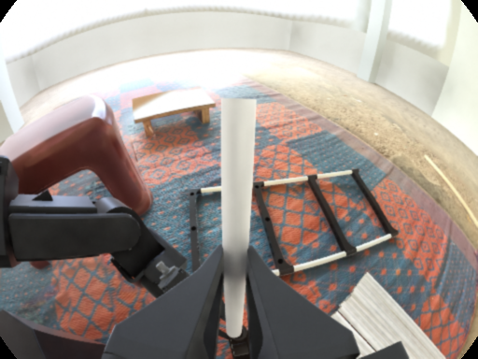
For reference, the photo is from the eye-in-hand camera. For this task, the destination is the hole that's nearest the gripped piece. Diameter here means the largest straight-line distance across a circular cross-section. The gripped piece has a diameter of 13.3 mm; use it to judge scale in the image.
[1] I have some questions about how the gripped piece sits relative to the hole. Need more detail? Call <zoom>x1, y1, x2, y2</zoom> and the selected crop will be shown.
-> <zoom>180, 259, 280, 359</zoom>
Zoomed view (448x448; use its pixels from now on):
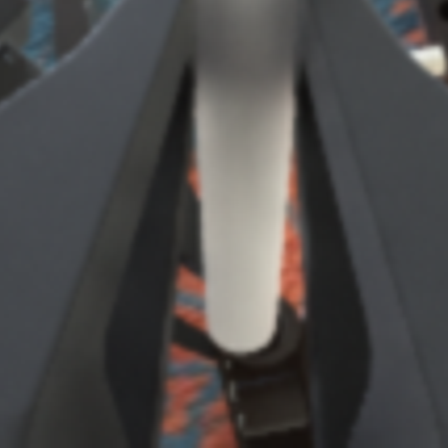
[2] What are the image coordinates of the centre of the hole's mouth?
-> (257, 327)
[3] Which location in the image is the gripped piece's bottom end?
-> (241, 324)
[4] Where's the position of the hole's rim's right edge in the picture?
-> (288, 327)
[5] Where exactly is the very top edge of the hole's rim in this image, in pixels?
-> (257, 300)
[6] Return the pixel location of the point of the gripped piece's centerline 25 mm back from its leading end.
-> (242, 270)
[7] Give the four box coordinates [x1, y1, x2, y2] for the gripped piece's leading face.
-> [207, 296, 275, 352]
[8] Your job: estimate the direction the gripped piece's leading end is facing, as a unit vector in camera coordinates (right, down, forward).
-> [-0.02, 0.93, 0.37]
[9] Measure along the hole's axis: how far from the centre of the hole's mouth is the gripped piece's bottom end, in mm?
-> Hard to tell from nearly end-on: probably 10 to 33 mm. A side view would settle it.
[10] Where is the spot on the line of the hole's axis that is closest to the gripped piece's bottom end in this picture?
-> (263, 323)
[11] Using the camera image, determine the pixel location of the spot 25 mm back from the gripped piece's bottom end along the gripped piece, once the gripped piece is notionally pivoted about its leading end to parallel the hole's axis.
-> (245, 319)
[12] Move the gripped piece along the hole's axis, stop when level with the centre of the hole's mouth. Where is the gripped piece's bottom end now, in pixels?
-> (238, 328)
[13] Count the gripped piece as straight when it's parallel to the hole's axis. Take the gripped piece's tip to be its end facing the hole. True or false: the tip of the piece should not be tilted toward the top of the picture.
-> False
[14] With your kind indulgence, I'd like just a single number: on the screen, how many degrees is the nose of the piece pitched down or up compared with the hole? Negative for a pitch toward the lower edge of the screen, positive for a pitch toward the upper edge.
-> -22°
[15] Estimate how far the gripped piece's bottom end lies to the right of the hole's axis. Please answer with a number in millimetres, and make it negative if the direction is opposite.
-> -4.4
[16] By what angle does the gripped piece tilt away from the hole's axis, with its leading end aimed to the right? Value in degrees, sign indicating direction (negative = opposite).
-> 1
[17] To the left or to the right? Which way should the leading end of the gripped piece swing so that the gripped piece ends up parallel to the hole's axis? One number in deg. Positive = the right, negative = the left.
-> -1
